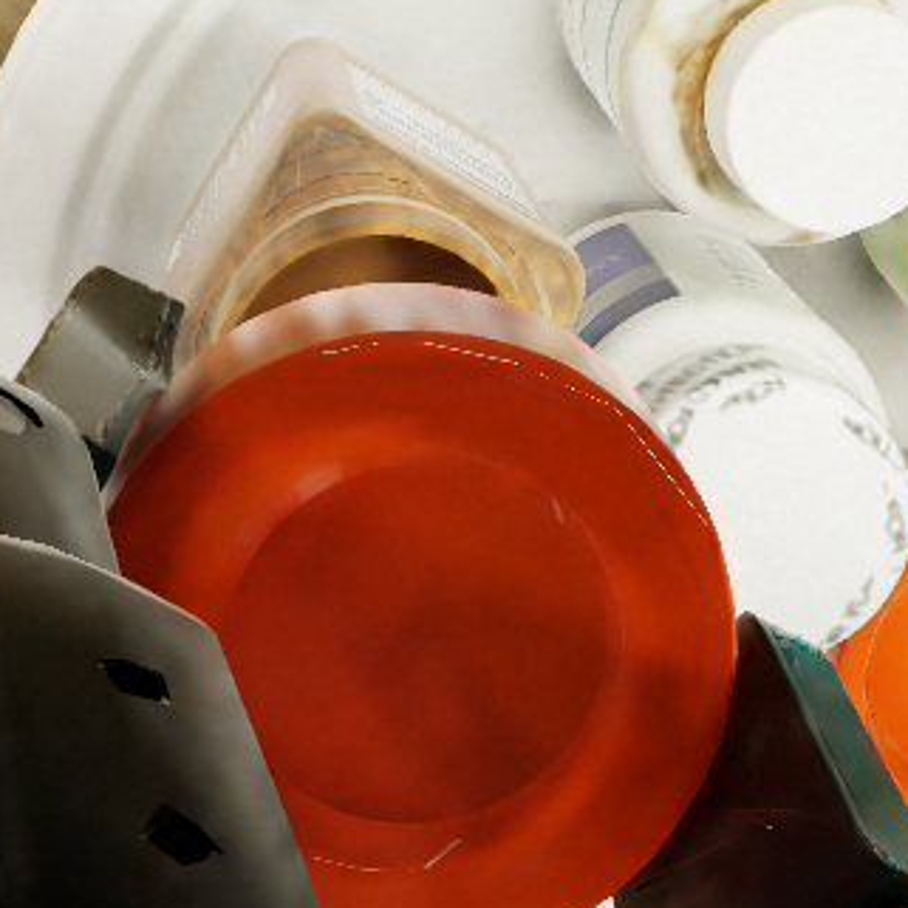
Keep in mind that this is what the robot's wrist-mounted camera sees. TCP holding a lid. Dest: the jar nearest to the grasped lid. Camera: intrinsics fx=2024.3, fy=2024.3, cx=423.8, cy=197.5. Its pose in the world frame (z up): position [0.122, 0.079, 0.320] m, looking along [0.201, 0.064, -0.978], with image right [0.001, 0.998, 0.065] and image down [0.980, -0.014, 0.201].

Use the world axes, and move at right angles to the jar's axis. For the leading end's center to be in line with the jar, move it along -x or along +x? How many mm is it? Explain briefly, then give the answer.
Move right ≈ 0.9 mm, along [-0.13, 0.99, 0.00]
Move farther from the camera ≈ 8.5 mm, along [0.99, 0.13, 0.00]
x: 0.9 × -0.13 + 8.5 × 0.99 = 8.3 mm
Answer: 8.3 mm +x
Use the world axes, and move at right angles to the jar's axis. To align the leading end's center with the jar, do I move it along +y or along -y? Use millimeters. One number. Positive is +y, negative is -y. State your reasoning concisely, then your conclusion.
Move right ≈ 0.9 mm, along [-0.13, 0.99, 0.00]
Move farther from the camera ≈ 8.5 mm, along [0.99, 0.13, 0.00]
y: 0.9 × 0.99 + 8.5 × 0.13 = 2.0 mm
Answer: 2.0
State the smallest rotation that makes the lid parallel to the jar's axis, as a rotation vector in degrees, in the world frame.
[0, 3, 0]
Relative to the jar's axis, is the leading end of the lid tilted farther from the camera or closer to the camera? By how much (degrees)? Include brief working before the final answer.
Leading end at (394, 585)
10 mm back along its center line: (401, 633)
If it were straight, that would be at (401, 642)
The difference has a component of 8.3 px closer to the camera
At about 13.84 px/mm, that's 8.3 / 13.84 = 0.6 mm
Its back end leans asin(0.6 / 10) = 3° that way, so its leading end points farther from the camera
Answer: 3° farther
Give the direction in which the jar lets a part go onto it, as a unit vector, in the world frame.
[0.00, 0.00, -1.00]
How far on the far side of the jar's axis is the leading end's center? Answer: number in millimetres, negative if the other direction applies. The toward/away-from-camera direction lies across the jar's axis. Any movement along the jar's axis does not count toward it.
-8.5
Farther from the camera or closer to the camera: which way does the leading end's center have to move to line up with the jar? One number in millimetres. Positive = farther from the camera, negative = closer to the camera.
8.5
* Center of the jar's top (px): (377, 386)
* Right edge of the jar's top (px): (545, 362)
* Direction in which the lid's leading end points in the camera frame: [-0.06, -0.14, 0.99]
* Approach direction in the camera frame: [-0.07, -0.20, 0.98]
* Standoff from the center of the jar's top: 76.7 mm
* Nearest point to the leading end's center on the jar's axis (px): (422, 691)
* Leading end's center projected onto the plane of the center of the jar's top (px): (358, 313)
